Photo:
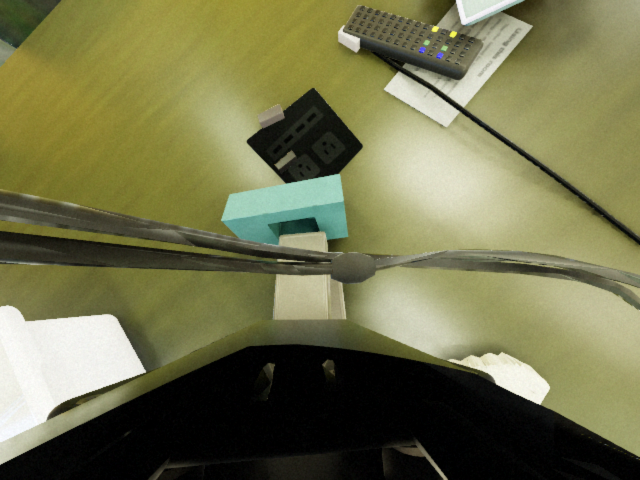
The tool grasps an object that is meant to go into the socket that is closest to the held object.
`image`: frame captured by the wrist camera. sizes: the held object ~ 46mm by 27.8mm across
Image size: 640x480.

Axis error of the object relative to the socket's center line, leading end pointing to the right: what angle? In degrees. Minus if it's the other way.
0

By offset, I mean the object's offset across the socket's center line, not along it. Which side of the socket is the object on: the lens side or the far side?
the far side

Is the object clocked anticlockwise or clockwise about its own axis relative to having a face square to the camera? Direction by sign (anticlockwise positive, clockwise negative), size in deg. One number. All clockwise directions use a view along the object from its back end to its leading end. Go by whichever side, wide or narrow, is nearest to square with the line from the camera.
11

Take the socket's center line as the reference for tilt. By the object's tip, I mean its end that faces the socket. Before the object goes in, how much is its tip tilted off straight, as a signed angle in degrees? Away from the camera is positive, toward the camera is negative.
-6°

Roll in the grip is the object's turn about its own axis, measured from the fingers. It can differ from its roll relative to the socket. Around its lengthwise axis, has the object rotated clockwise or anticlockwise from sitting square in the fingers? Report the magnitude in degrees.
anticlockwise, 12°

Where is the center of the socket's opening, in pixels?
(295, 229)

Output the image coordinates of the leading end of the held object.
(304, 239)

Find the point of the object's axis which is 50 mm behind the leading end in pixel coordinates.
(304, 287)

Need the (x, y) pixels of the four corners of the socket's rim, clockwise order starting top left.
(266, 224), (314, 216), (320, 234), (278, 240)

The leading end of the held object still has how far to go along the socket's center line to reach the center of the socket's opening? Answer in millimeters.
7 mm

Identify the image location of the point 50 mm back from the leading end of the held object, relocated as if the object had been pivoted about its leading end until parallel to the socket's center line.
(303, 285)

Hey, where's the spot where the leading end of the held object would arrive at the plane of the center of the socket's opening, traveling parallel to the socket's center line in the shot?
(304, 233)
